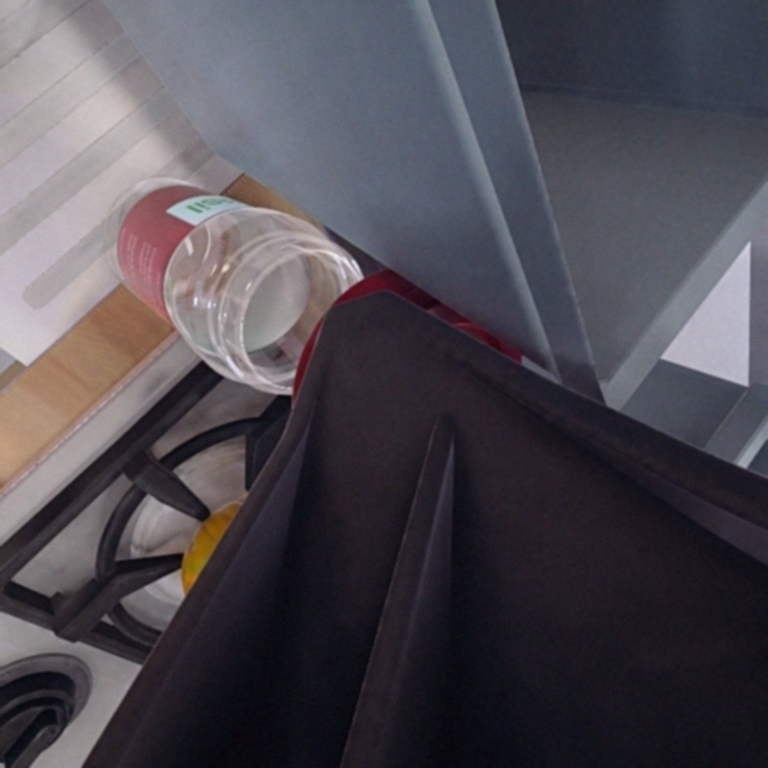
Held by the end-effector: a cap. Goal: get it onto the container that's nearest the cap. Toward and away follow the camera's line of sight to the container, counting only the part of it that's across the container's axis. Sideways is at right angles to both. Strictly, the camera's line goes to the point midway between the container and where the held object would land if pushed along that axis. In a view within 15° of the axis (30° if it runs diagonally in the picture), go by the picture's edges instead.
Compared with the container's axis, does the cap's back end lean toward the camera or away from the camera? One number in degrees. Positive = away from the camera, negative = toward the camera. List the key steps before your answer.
Leading end at [387, 374]
10 mm back along its center line: [420, 393]
If it were straight, that would be at [419, 393]
The difference has a component of 0.5 px away from the camera
At about 3.44 px/mm, that's 0.5 / 3.44 = 0.1 mm
Its back end leans asin(0.1 / 10) = 1° that way, so its leading end points toward the camera
=> 1
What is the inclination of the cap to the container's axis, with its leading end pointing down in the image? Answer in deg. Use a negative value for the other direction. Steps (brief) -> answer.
Leading end at [387, 374]
10 mm back along its center line: [420, 393]
If it were straight, that would be at [419, 393]
The difference has a component of 0.0 px up in the image
At about 5.24 px/mm, that's 0.0 / 5.24 = 0.0 mm
Its back end leans asin(0.0 / 10) = 0° that way
=> 0
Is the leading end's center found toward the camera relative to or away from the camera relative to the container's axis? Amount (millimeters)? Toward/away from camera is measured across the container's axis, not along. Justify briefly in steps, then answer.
Leading end at [387, 374], container at [306, 323]
Gap along the axis ≈ 30.1 mm
Pushed straight on, it lands at [310, 328]
Its miss has a component of 5.8 px away from the camera
Scale that way ≈ 3.43 px/mm
Offset = 5.8 / 3.43 = 1.7 mm
=> away, 1.7 mm
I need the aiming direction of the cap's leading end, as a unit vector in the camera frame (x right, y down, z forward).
[-0.62, -0.38, 0.69]
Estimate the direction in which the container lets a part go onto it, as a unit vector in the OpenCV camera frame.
[-0.61, -0.38, 0.70]
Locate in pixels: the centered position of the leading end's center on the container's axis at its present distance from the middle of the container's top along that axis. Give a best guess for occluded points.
[384, 368]
